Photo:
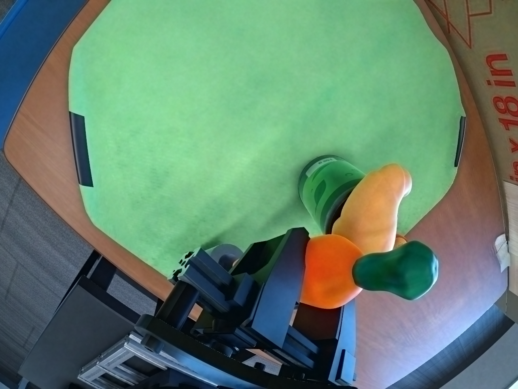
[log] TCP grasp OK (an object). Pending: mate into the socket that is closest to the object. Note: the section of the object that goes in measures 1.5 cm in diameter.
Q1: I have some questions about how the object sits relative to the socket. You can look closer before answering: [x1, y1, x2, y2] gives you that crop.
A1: [170, 210, 270, 310]
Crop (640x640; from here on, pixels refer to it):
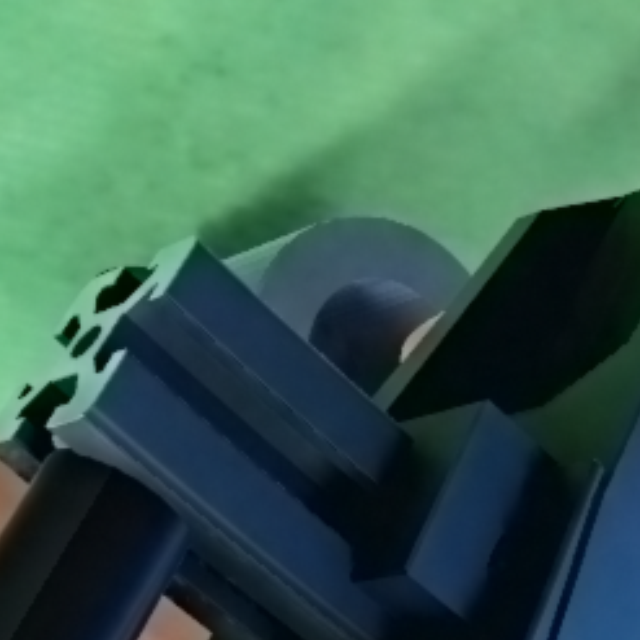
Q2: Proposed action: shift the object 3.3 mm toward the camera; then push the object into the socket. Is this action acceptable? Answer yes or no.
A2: No. Tilt the object's tail end 8 deg up in the image and 10 deg away from the camera, pivoting on its leading end. Then make that move, and slide it straight in.
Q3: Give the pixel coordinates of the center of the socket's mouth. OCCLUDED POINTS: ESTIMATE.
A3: (384, 367)
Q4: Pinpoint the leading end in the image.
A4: (422, 358)
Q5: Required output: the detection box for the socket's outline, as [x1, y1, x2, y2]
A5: [307, 278, 458, 457]
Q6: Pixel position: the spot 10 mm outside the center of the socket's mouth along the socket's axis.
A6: (444, 351)
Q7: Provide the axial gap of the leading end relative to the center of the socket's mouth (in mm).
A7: 1.9 mm
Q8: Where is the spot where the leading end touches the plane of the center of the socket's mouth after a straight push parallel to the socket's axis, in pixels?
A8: (411, 361)
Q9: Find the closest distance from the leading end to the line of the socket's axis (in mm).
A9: 3.3 mm
